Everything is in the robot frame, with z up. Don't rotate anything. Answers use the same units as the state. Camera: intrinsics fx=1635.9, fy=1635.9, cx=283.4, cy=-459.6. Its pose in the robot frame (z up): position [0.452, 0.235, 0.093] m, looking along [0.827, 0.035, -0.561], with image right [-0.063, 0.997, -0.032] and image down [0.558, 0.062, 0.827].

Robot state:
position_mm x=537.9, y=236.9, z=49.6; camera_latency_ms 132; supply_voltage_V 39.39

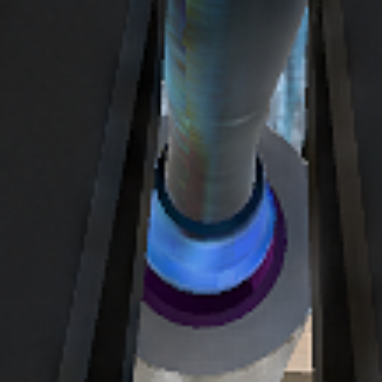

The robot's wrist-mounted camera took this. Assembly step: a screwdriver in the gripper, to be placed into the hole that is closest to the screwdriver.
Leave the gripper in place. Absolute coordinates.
x=537.9, y=236.9, z=49.6

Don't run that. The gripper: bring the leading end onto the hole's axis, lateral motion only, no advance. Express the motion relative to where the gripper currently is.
x=0.0, y=0.1, z=-0.3

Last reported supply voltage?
39.39 V
